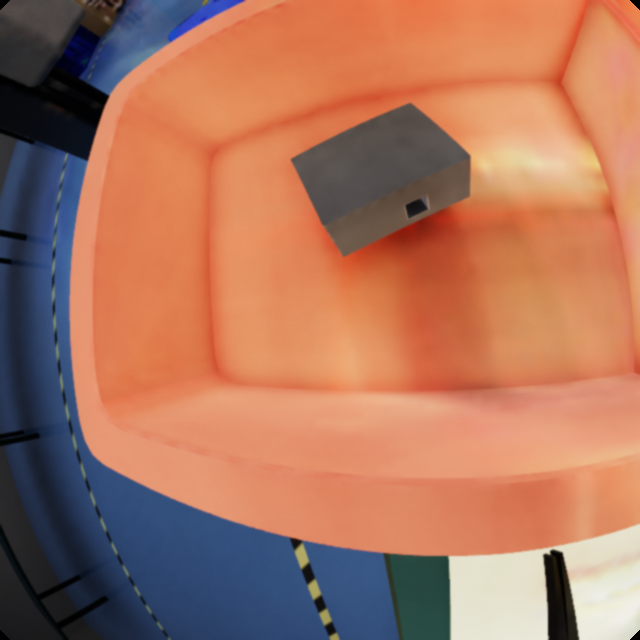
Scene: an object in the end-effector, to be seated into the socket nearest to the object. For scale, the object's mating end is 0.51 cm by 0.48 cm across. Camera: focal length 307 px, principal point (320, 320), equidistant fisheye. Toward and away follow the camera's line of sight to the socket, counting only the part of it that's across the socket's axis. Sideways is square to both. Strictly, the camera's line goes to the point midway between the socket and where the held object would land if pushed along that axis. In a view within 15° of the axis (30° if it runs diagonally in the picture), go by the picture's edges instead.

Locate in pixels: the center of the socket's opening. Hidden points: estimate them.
(417, 207)
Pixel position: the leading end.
(552, 553)
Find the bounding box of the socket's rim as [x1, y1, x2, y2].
[405, 195, 428, 218]
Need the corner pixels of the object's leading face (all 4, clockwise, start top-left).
(542, 554), (552, 548), (562, 551), (552, 558)
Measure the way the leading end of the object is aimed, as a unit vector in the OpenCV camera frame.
[-0.20, -0.83, 0.52]
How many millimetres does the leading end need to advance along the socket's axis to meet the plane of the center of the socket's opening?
95 mm
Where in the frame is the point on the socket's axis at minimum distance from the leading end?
(573, 541)
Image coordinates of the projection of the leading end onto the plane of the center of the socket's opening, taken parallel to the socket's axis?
(399, 215)
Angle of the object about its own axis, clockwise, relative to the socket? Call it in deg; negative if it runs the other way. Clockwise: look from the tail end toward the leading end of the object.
14
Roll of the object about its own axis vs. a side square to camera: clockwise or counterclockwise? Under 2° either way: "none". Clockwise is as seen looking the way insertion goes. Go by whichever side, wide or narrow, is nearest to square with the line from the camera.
Clockwise
